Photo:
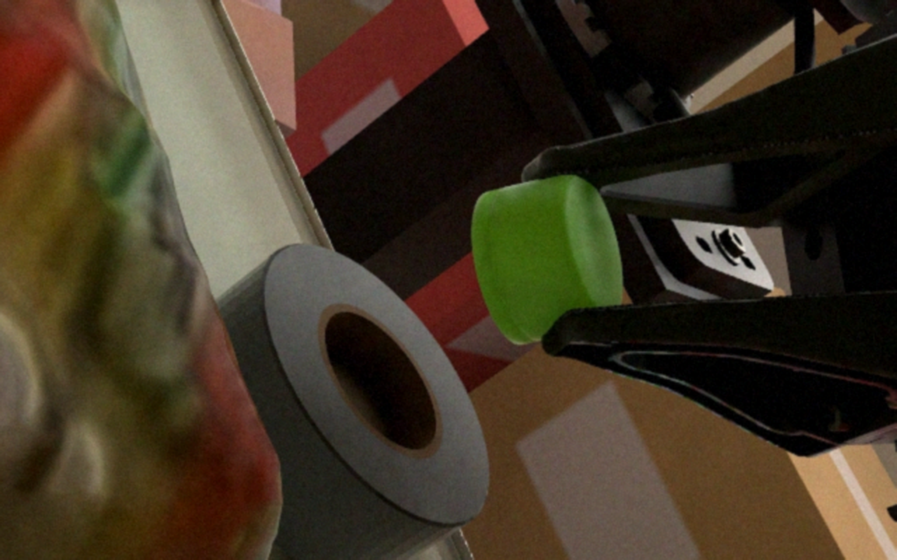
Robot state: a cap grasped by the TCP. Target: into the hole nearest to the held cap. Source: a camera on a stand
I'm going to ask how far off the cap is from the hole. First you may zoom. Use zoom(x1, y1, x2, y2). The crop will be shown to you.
zoom(190, 60, 690, 560)
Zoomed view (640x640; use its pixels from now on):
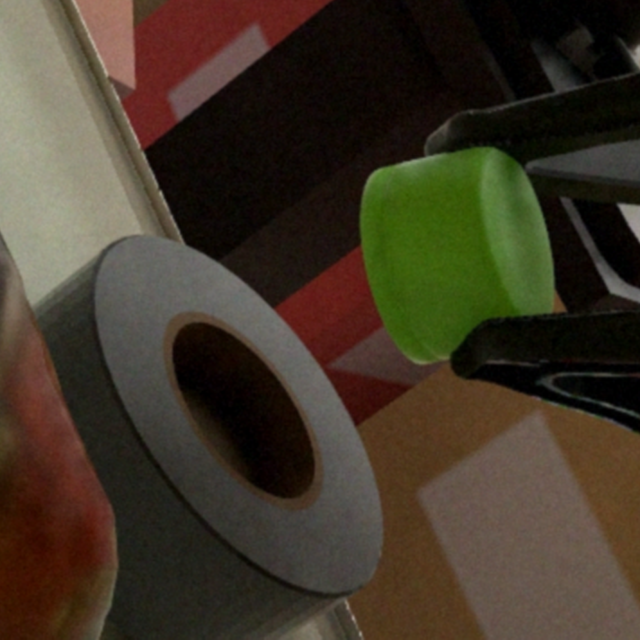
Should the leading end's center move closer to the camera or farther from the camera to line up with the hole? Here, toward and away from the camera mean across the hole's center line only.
farther
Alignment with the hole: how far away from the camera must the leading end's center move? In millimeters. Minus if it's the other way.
2.9
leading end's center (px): (401, 266)
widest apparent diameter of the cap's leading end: 200 px
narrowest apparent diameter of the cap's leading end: 73 px
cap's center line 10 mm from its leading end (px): (463, 252)
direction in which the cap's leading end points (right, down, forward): [-0.89, 0.21, 0.40]
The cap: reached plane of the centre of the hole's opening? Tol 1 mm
no
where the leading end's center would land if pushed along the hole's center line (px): (224, 394)
